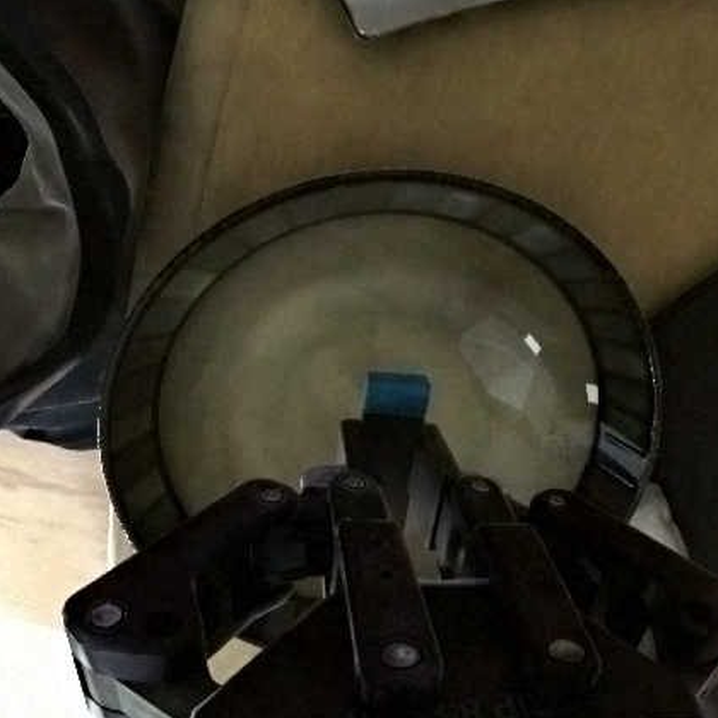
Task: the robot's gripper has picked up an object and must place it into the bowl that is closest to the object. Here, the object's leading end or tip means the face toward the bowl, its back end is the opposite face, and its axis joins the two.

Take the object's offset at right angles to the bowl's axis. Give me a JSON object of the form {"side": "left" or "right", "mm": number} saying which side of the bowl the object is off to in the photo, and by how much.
{"side": "left", "mm": 2.7}
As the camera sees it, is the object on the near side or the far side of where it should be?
the near side
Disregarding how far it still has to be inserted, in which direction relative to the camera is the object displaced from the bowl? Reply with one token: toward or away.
toward
